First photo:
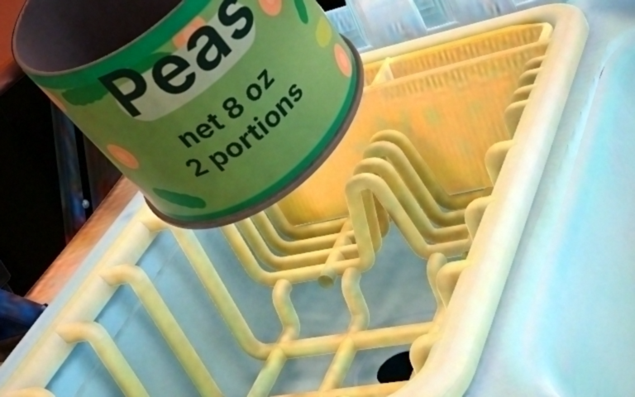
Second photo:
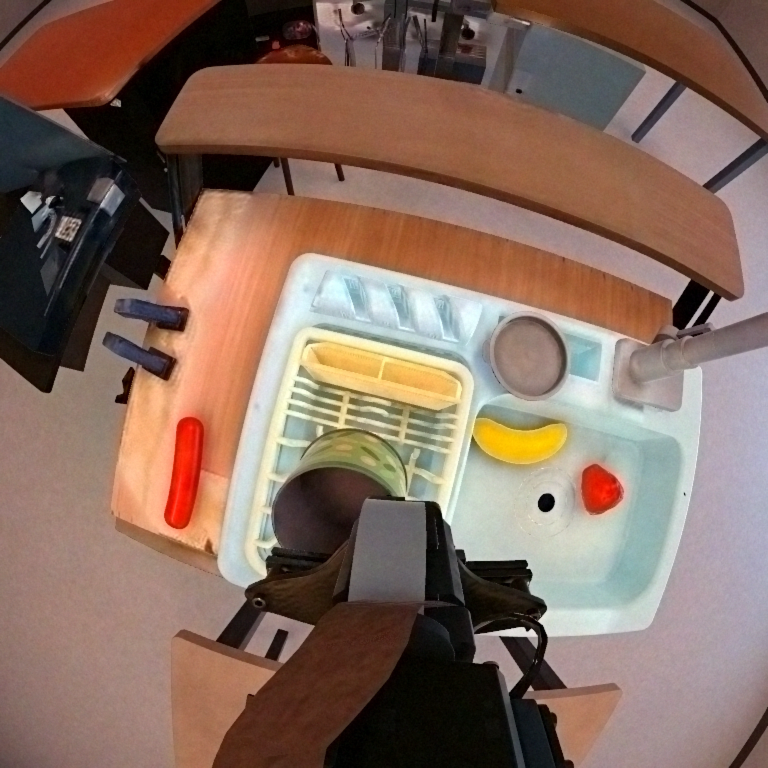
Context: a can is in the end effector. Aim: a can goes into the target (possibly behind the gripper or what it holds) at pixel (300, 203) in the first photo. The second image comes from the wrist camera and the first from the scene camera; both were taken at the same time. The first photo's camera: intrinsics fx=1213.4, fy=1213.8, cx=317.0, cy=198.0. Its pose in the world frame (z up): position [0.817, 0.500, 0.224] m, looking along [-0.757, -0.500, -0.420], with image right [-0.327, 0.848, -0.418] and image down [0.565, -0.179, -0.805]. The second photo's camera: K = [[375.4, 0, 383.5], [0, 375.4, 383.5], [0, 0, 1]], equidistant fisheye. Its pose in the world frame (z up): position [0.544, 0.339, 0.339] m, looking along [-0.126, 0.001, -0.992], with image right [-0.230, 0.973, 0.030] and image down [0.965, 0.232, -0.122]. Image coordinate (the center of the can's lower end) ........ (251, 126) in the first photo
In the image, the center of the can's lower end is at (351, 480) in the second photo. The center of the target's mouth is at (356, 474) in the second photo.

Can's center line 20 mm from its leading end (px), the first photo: (207, 73)
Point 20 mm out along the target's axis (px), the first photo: (267, 140)
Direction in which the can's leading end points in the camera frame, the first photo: [0.50, 0.61, 0.61]
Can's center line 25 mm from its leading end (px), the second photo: (345, 499)
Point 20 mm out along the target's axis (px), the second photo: (355, 478)
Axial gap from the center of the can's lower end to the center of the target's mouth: 26 mm
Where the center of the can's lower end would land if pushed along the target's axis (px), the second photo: (353, 475)
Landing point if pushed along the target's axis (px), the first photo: (294, 206)
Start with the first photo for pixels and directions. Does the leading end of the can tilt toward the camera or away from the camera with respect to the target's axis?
Away
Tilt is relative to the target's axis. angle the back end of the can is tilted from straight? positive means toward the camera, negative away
+14°
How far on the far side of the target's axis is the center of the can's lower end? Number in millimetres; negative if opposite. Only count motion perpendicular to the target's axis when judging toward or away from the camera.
0
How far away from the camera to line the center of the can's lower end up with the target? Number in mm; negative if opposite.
0
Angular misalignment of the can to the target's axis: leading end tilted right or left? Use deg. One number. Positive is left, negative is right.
-10
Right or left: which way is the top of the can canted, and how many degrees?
Left, 10 degrees
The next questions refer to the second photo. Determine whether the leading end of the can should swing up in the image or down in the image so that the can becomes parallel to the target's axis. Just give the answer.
Down
